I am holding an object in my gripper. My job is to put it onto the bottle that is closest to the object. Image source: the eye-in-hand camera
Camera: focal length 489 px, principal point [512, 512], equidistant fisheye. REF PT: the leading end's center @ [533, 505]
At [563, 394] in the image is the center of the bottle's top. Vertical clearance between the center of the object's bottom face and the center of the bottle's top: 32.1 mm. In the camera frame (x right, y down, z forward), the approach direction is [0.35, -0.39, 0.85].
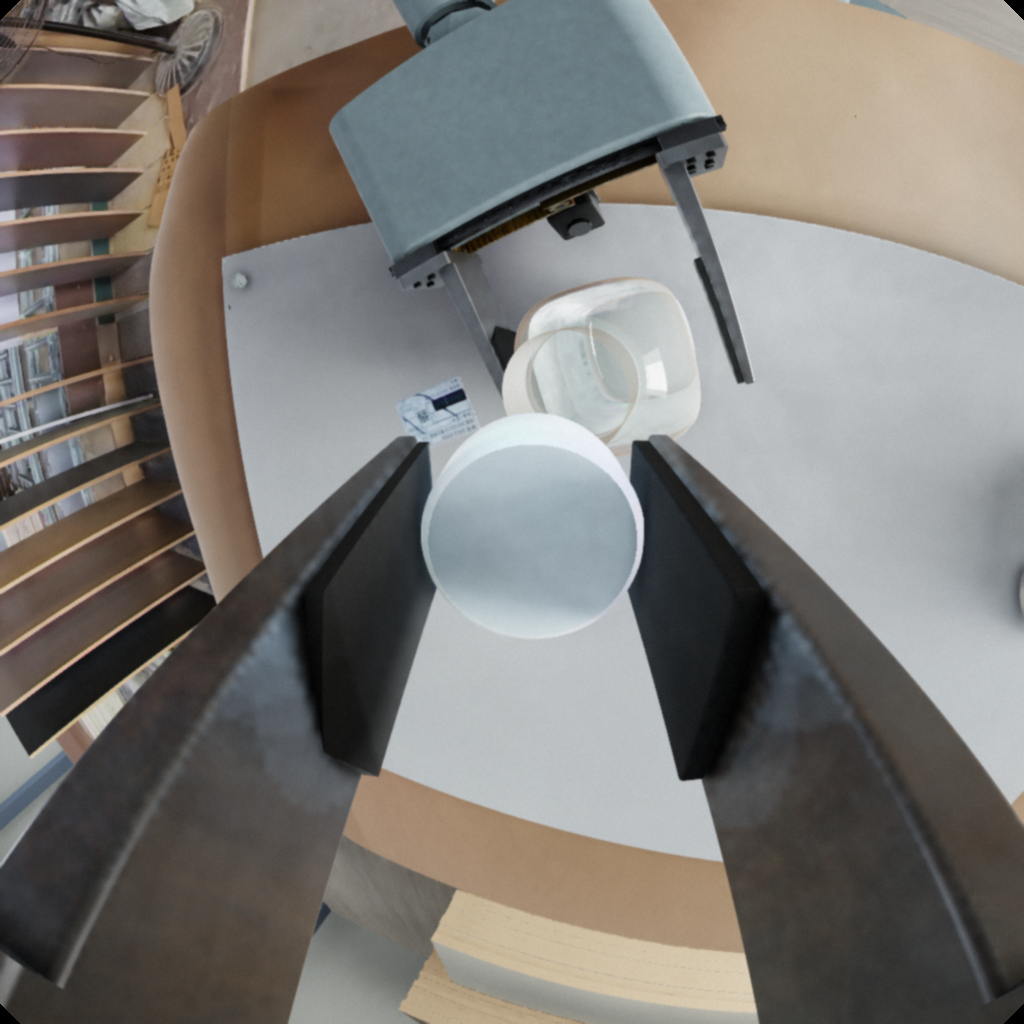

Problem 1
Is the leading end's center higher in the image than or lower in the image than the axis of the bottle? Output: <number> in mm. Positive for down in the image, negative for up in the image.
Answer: 16.6
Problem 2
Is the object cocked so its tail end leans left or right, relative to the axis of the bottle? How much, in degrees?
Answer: 18° right
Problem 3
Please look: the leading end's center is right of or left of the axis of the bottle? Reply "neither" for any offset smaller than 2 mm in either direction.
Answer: right
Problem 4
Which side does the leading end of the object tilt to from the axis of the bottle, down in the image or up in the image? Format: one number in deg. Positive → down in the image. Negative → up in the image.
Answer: 4
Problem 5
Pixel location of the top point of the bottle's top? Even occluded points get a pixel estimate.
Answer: [565, 329]
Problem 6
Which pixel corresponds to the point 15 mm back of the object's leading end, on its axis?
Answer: [532, 535]
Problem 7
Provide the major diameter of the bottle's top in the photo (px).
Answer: 131
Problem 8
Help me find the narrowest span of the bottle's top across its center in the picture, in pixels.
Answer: 122
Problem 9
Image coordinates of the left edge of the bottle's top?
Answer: [502, 390]
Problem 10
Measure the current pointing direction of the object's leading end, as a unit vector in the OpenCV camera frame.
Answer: [0.05, -0.35, 0.94]
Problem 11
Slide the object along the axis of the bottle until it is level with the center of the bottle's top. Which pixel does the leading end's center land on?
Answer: [572, 459]
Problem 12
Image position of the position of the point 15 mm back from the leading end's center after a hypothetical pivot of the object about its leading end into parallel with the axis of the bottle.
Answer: [506, 537]
